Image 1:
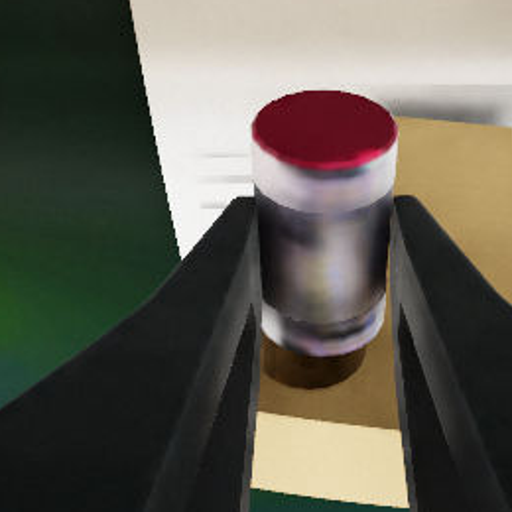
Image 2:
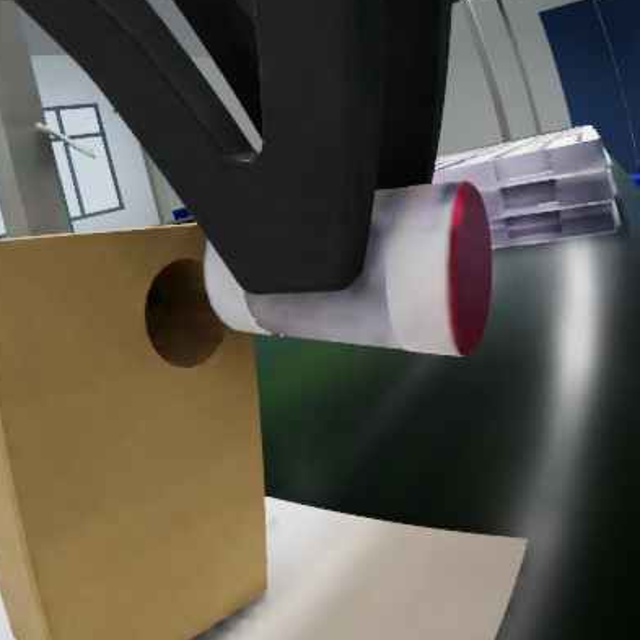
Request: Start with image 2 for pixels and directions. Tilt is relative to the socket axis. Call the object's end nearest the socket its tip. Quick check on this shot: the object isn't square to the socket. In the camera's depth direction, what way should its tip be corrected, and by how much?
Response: Away from the camera, 2°
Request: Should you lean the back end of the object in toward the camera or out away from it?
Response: toward
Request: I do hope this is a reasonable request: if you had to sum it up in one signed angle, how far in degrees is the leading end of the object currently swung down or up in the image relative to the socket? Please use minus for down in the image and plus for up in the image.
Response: +5°
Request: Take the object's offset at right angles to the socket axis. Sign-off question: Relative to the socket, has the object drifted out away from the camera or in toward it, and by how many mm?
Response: In toward the camera, 3.3 mm
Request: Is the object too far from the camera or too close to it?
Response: Too close to the camera, by 3.3 mm.
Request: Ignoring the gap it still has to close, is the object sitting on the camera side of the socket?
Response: Yes
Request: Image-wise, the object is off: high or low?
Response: High
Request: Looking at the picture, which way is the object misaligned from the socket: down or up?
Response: Up
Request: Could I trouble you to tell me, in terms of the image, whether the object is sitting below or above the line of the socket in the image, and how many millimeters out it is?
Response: Above, 7.0 mm
